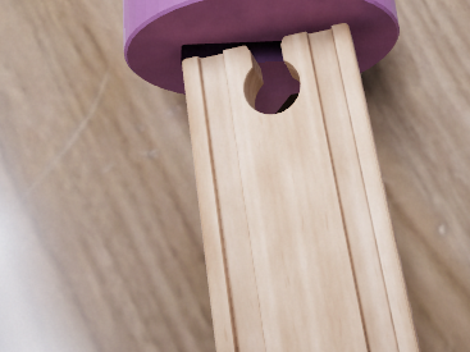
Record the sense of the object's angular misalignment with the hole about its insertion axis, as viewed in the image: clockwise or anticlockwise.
anticlockwise
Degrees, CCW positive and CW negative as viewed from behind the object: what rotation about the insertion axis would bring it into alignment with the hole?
-18°
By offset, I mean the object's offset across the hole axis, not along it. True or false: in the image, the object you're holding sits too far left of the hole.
False
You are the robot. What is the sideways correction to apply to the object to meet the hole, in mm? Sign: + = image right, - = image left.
-0.8 mm
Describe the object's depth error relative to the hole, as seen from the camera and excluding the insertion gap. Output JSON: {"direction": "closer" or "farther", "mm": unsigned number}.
{"direction": "closer", "mm": 5.2}
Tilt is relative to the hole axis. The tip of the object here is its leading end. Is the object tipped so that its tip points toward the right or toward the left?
Its tip points toward the left.
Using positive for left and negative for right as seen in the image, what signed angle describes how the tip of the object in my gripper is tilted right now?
4°
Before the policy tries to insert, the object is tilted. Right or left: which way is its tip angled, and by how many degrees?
Left, 4 degrees
